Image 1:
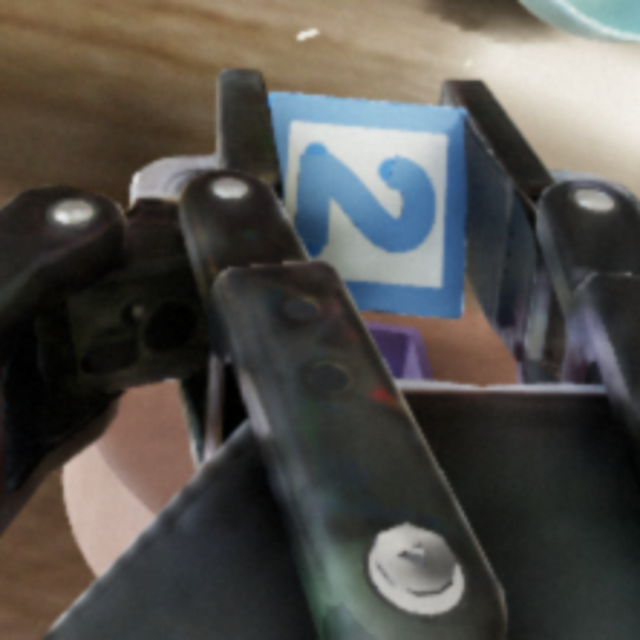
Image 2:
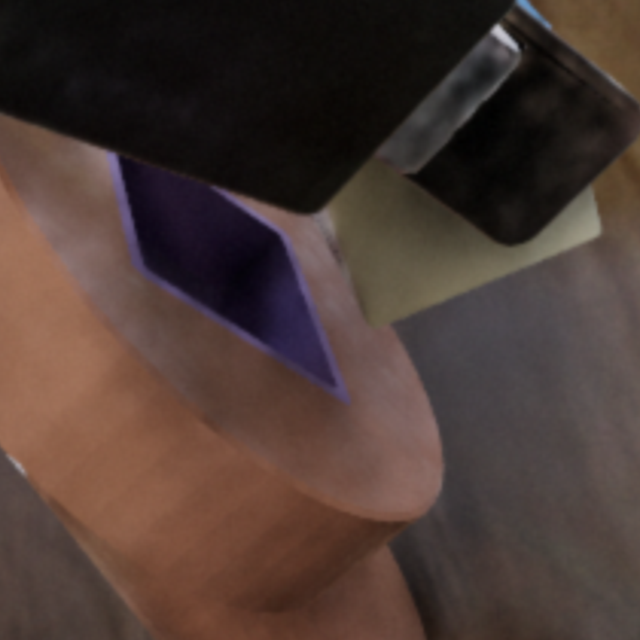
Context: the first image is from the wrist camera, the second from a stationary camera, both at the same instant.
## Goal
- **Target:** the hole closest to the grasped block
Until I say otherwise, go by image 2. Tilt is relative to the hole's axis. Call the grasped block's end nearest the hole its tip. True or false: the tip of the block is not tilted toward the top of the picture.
False
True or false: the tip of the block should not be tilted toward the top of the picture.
True
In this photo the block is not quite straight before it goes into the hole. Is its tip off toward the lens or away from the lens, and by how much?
Toward the lens, 19°
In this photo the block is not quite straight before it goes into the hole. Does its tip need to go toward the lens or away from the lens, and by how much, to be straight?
Away from the lens, 19°
